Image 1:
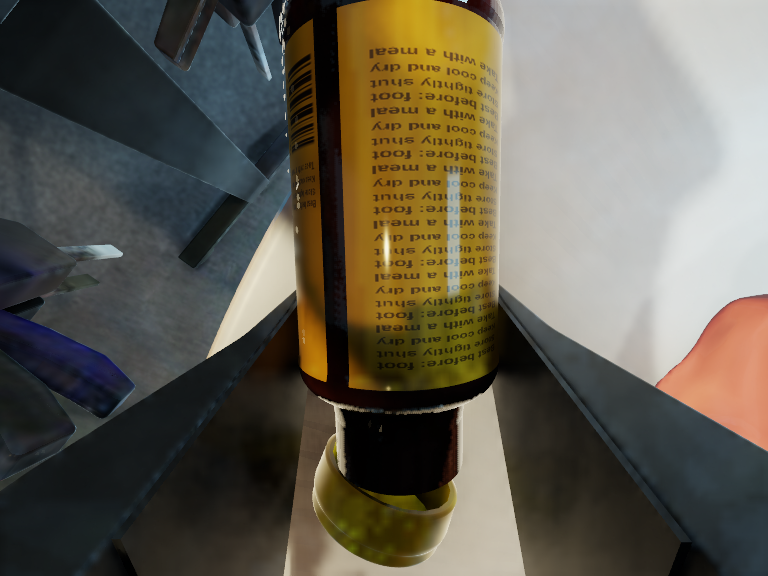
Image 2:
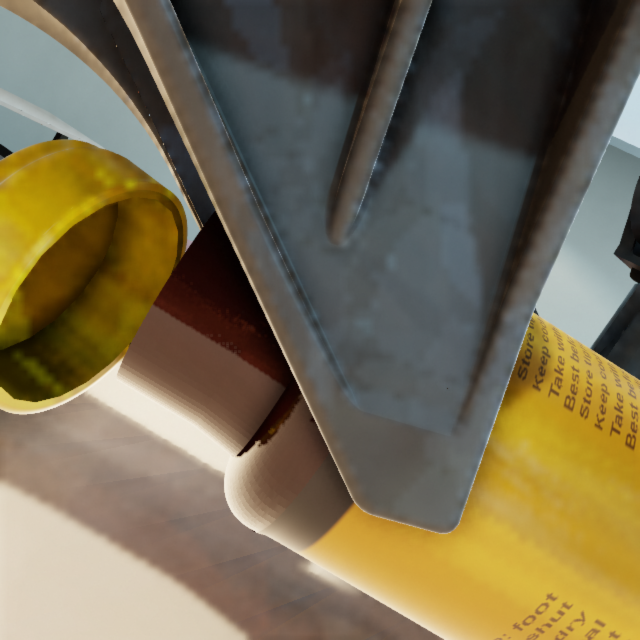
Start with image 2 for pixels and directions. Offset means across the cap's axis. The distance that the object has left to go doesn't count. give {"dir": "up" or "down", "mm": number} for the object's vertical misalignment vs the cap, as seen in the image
{"dir": "up", "mm": 9.4}
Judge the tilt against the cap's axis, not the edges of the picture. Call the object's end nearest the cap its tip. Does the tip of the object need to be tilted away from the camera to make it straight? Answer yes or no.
yes
